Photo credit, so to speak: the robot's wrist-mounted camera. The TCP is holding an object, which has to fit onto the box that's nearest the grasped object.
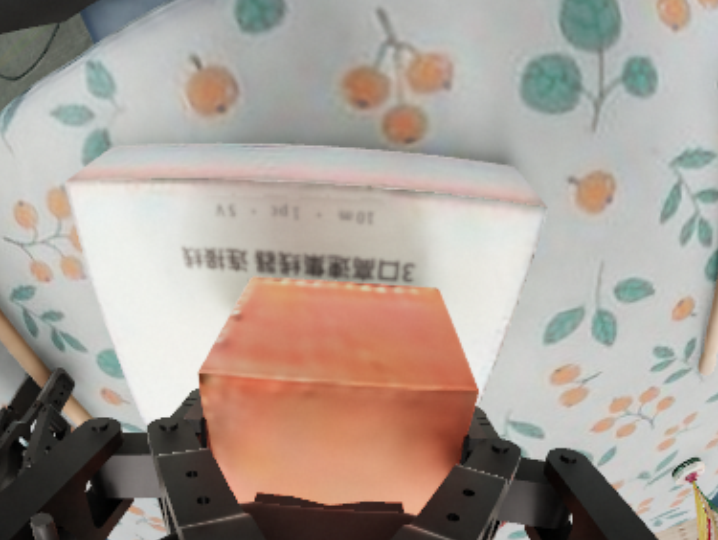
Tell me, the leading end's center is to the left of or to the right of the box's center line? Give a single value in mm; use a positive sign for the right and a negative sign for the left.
21.2

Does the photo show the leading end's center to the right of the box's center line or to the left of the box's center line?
right

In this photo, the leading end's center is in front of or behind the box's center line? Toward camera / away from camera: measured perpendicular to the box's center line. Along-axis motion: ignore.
in front

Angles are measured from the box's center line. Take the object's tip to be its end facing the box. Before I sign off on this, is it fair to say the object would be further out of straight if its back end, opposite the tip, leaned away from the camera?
No

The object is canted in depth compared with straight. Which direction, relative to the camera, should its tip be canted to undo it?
Toward the camera
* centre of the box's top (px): (293, 346)
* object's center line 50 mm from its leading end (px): (334, 439)
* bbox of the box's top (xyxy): [64, 181, 551, 453]
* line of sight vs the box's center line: 44 degrees
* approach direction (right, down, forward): [0.06, -0.60, 0.79]
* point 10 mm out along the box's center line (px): (291, 361)
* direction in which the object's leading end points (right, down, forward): [0.05, -0.43, 0.90]
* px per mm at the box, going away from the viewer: 1.5
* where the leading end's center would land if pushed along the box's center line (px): (343, 323)
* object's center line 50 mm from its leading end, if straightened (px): (333, 458)
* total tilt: 12 degrees
